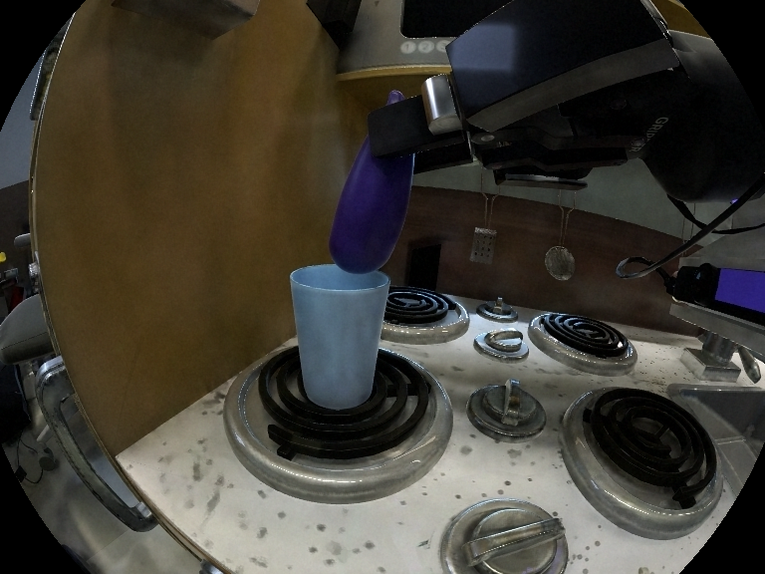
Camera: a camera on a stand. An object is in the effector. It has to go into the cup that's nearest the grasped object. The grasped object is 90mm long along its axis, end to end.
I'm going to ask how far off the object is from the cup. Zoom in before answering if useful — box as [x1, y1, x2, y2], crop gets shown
[240, 100, 460, 320]
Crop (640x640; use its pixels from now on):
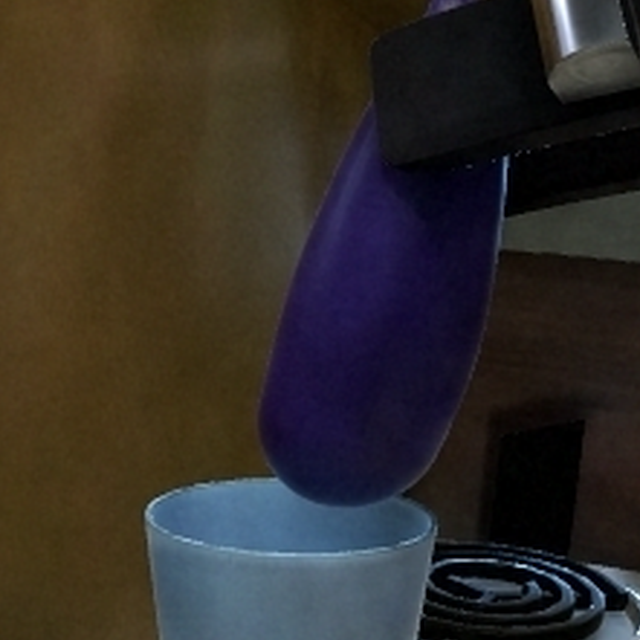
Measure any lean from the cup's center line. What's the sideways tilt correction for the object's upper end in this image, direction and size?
Left, 11°
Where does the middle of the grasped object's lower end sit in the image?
[325, 502]
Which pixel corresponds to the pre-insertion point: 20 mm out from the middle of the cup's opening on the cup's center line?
[297, 389]
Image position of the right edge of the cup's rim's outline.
[432, 517]
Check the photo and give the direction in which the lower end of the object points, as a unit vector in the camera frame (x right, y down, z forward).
[-0.28, 0.91, 0.31]
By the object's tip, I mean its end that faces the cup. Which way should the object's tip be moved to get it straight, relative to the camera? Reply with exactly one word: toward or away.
toward
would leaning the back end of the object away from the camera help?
yes
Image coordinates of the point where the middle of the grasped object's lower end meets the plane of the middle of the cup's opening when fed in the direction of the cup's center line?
[325, 515]
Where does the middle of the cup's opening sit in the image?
[292, 510]
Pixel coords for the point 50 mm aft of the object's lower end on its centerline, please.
[410, 200]
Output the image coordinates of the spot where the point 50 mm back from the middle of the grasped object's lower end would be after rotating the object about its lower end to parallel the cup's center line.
[345, 190]
